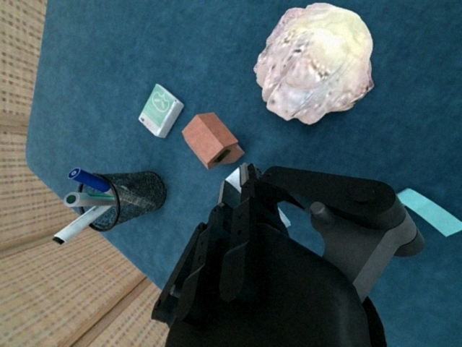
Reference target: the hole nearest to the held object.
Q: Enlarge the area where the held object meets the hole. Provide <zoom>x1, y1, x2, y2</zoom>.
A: <zoom>170, 110, 270, 210</zoom>
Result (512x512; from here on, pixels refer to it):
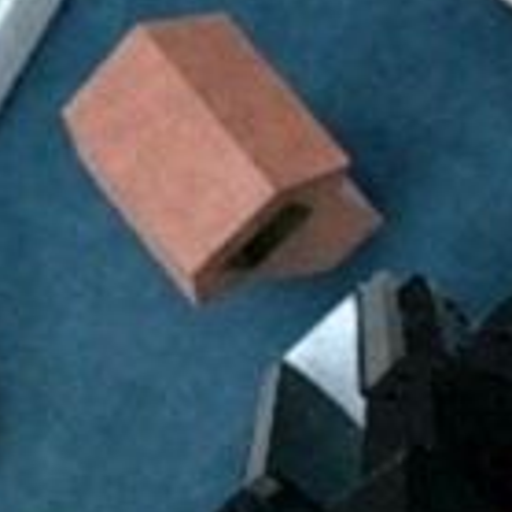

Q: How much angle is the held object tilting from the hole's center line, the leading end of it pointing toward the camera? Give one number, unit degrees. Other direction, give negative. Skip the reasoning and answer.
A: 0

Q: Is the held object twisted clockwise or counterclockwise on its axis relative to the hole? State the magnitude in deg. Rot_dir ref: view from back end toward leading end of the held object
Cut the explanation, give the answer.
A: counterclockwise, 6 degrees

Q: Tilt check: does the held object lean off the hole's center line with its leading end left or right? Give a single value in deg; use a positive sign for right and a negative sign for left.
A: 0

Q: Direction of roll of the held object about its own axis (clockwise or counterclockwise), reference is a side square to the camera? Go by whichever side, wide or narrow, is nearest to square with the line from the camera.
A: counterclockwise

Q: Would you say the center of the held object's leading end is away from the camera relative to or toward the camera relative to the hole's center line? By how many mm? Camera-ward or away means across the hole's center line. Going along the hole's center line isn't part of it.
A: Can't tell exactly from this view: probably between 13.0 mm toward and 0.0 mm. I'd look again from closer, or from another side.
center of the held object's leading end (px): (330, 312)
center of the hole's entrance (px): (270, 238)
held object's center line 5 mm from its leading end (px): (346, 331)
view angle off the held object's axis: 83 degrees
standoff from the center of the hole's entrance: 22.4 mm
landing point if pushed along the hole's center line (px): (263, 229)
